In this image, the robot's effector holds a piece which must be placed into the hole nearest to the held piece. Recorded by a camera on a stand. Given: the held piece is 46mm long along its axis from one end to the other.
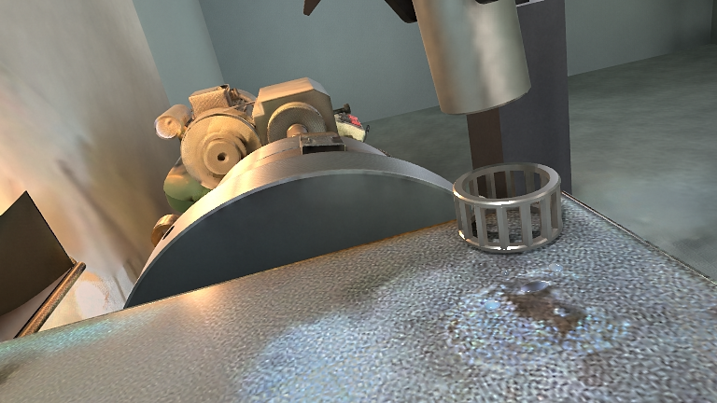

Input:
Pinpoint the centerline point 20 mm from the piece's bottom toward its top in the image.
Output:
[464, 7]
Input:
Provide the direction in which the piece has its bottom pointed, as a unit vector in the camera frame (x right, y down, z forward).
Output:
[0.31, 0.88, 0.36]
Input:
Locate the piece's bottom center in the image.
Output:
[485, 99]
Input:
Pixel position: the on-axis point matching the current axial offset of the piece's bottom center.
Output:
[496, 97]
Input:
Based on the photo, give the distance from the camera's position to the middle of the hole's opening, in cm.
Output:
11.9 cm
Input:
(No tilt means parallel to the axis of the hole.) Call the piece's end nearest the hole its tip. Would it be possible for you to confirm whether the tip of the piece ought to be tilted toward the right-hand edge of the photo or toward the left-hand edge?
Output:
It ought to be tilted toward the left-hand edge.
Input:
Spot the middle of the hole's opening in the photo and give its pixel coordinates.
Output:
[504, 180]
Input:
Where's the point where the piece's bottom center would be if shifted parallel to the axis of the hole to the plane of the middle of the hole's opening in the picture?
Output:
[493, 183]
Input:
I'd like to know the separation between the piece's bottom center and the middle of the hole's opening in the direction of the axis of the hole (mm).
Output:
20.3 mm
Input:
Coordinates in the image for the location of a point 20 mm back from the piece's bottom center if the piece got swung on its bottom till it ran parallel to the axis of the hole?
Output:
[475, 5]
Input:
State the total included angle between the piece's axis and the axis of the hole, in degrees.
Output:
6 degrees
